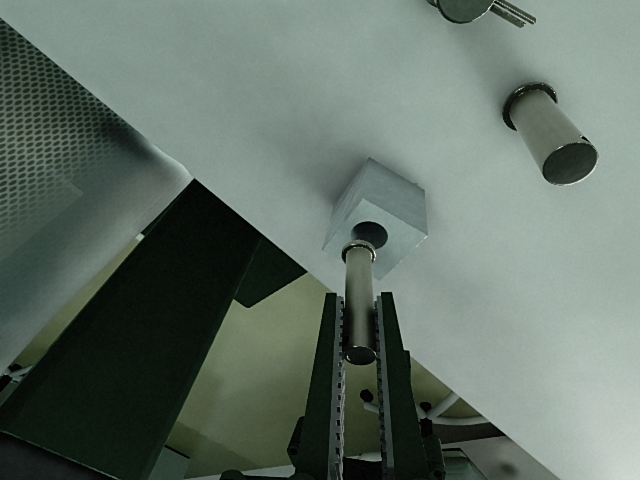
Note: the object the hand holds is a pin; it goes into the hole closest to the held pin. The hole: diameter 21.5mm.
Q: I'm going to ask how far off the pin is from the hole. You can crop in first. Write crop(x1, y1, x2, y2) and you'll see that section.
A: crop(260, 190, 430, 360)
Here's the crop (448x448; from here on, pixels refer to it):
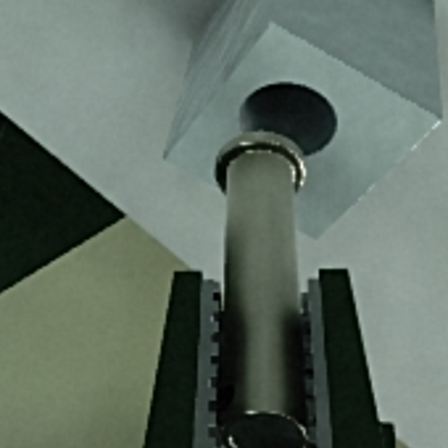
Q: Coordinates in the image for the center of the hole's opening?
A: (287, 121)
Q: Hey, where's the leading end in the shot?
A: (259, 164)
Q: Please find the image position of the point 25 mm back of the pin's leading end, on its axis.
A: (261, 253)
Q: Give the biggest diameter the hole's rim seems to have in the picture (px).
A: 99
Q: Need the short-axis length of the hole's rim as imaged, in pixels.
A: 76
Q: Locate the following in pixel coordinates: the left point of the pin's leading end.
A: (215, 161)
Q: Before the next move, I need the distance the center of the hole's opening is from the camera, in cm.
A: 21.0 cm
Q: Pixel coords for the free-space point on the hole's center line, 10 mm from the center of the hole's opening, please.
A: (283, 151)
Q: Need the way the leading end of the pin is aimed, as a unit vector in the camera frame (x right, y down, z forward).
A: [0.07, -0.62, 0.78]
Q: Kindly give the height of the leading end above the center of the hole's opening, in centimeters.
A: 1.7
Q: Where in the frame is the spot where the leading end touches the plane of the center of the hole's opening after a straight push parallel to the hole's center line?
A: (267, 111)
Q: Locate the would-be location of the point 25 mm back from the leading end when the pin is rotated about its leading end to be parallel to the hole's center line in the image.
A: (246, 254)
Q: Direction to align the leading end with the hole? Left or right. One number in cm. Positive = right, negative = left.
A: 0.5
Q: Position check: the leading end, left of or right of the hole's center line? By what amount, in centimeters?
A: 0.5 cm left
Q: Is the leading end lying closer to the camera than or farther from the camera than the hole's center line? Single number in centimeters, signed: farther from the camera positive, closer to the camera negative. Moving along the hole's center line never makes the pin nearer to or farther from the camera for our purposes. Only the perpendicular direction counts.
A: -0.2
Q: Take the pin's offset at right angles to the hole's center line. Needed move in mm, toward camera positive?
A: -2 mm
